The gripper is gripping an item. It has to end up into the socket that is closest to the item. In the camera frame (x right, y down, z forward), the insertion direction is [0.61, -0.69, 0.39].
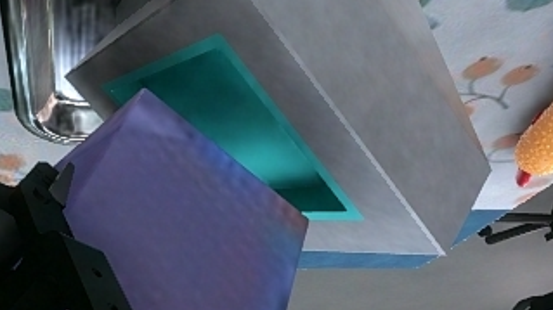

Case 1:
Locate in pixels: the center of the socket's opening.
(216, 145)

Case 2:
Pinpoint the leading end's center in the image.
(165, 193)

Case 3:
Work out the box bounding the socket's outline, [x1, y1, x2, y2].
[111, 37, 348, 217]

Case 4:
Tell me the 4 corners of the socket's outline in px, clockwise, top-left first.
(111, 91), (212, 37), (348, 211), (220, 217)

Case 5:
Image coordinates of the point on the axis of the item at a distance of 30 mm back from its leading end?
(133, 259)

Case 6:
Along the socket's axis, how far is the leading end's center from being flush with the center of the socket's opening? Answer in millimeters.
25.7 mm

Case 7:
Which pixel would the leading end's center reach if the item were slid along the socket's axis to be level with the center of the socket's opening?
(206, 144)

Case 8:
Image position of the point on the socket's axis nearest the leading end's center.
(175, 194)

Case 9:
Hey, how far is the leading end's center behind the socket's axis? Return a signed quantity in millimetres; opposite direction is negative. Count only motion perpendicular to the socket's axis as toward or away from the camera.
4.5

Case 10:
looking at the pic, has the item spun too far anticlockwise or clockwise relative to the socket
anticlockwise

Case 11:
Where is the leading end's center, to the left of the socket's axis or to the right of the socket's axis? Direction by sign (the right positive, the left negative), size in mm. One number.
-3.1

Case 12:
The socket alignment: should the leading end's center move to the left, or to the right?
Right

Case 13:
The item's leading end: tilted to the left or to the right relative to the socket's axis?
Left

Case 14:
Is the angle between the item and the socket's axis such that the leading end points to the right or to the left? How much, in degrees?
Left, 11°

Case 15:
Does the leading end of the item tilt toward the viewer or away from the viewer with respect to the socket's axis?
Away

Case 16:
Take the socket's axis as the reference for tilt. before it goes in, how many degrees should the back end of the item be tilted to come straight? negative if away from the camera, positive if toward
-14°

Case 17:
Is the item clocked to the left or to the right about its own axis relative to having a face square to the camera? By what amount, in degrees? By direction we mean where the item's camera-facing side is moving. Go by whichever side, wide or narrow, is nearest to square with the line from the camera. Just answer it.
Right, 19°
